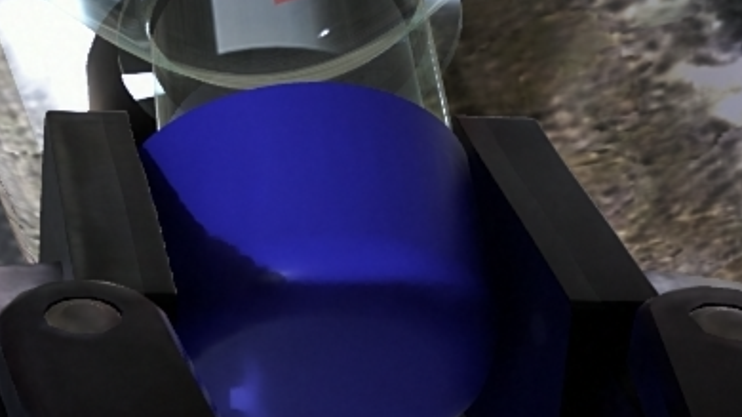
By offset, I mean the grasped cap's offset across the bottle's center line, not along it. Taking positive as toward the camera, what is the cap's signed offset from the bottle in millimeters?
-1.7 mm

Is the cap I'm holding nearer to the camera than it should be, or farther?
It's farther than it should be.

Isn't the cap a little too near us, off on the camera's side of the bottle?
No

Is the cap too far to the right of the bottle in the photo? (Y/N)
N

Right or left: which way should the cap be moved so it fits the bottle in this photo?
right

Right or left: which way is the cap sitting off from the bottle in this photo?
left
